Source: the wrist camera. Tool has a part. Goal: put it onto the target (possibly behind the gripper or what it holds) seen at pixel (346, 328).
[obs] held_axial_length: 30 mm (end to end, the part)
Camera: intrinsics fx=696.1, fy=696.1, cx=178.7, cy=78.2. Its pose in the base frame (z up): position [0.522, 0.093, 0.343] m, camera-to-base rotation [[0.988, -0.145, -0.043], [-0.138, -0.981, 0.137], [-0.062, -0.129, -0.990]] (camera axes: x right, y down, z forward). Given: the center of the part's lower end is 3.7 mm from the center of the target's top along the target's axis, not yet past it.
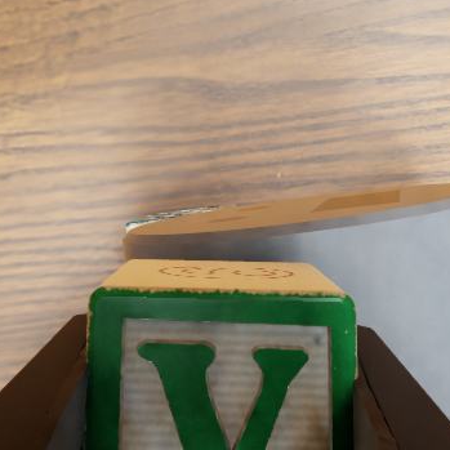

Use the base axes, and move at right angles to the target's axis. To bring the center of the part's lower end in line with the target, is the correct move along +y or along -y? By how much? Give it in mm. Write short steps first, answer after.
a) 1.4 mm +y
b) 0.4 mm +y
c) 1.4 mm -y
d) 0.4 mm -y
Move right ≈ 19.5 mm, along [0.99, -0.14, 0.00]
Move down in the image ≈ -4.2 mm, along [-0.14, -0.99, 0.00]
y: 19.5 × -0.14 + -4.2 × -0.99 = 1.4 mm
Answer: a
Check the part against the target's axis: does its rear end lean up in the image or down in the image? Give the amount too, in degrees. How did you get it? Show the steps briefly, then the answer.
Leading end at x=218, y=362
30 mm back along its center line: x=220, y=433
If it were straight, that would be at x=216, y=440
The difference has a component of 6.8 px up in the image
At about 10.03 px/mm, that's 6.8 / 10.03 = 0.7 mm
Its rear end leans asin(0.7 / 30) = 1° that way, so its leading end points down in the image
Answer: Up, 1°
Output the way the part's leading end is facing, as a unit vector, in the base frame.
[-0.02, -0.02, -1.00]
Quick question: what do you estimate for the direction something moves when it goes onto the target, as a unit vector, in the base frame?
[0.00, 0.00, -1.00]
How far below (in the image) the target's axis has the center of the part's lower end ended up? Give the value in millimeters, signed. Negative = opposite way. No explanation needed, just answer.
4.2
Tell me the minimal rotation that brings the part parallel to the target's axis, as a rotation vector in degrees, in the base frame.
[1, -1, 0]
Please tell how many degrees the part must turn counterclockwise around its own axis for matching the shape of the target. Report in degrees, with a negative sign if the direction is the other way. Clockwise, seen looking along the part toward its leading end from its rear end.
9
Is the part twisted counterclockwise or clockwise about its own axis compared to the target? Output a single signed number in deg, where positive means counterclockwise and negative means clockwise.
-9
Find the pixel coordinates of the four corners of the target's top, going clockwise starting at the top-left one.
x=273, y=230, x=384, y=214, x=422, y=432, x=306, y=446
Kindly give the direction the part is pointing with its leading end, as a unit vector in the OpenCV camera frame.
[0.05, 0.15, 0.99]
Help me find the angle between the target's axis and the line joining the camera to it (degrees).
15°
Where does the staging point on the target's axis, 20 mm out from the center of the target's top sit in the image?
x=374, y=365
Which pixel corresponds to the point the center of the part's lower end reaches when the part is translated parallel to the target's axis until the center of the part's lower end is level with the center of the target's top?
x=218, y=355
